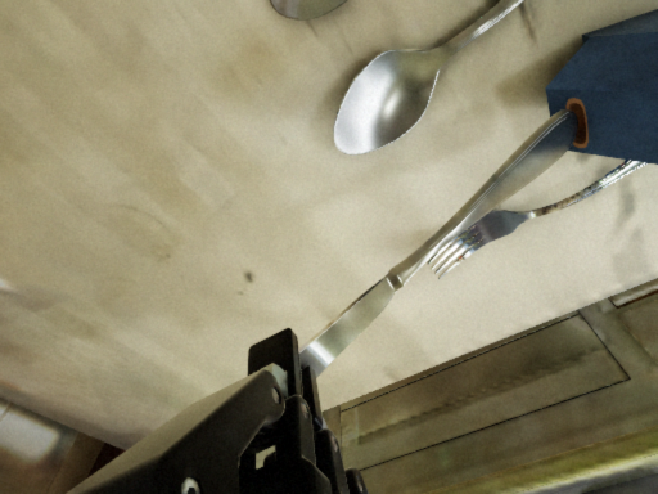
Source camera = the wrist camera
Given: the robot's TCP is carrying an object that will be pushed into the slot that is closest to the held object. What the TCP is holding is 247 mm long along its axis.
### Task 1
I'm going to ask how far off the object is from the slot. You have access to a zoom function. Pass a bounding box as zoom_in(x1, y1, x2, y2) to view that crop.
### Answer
zoom_in(380, 20, 610, 250)
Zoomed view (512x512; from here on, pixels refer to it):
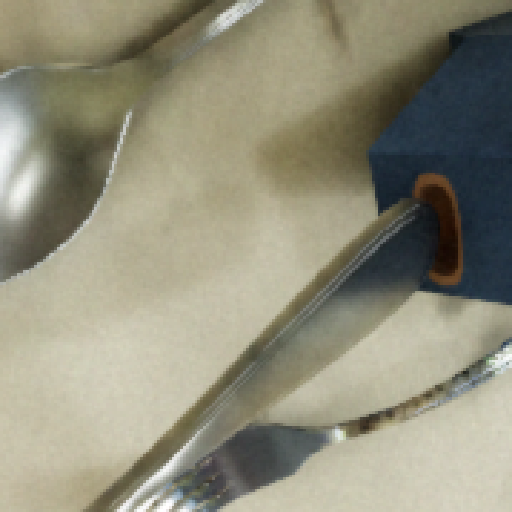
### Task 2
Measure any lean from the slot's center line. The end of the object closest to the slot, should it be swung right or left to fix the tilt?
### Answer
It should be swung left.
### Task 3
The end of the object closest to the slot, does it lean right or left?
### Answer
It leans right.
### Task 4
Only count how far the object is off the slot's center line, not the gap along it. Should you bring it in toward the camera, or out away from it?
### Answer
Out away from it
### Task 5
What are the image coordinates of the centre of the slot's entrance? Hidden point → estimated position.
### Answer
x=438, y=232
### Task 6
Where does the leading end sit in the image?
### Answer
x=432, y=225
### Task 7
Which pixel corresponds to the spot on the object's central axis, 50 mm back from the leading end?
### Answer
x=268, y=372
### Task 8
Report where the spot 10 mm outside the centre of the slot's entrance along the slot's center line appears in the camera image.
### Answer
x=411, y=263
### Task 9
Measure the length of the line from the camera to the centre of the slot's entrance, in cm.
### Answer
22.7 cm
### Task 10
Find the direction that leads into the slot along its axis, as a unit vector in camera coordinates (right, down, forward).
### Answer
[0.67, -0.73, 0.12]
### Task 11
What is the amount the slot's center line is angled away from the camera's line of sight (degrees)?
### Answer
49°
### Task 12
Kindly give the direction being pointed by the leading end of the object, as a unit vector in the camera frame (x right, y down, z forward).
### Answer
[0.75, -0.65, 0.11]
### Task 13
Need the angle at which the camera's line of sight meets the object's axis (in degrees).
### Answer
48°
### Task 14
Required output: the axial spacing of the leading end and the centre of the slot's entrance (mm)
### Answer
4.0 mm
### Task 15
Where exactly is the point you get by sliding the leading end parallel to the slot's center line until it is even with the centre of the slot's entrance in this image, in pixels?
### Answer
x=442, y=212
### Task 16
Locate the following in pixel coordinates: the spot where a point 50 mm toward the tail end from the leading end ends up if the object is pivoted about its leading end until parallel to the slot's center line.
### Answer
x=289, y=392
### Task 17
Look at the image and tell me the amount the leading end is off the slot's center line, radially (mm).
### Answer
5.7 mm
